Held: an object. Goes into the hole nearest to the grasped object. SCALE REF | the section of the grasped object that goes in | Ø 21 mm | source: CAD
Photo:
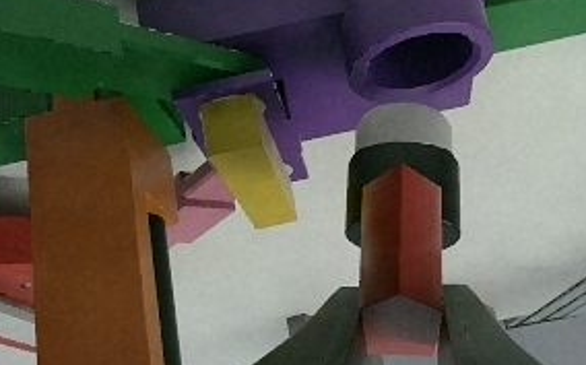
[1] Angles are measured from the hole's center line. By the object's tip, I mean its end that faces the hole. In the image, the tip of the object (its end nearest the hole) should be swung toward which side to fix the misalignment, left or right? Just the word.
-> left
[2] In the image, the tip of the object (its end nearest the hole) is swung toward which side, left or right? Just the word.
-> right
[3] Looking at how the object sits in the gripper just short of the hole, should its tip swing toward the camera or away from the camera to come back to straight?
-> Its tip should swing 6° toward the camera.
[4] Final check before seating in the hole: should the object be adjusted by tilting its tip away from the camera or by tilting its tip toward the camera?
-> It should be adjusted by tilting its tip 6° toward the camera.
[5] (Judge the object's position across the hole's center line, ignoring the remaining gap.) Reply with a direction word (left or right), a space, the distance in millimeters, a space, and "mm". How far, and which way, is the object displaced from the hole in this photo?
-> left 7.0 mm
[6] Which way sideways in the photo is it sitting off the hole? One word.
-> left
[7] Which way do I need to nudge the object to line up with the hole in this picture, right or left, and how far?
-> Right, 7.0 mm
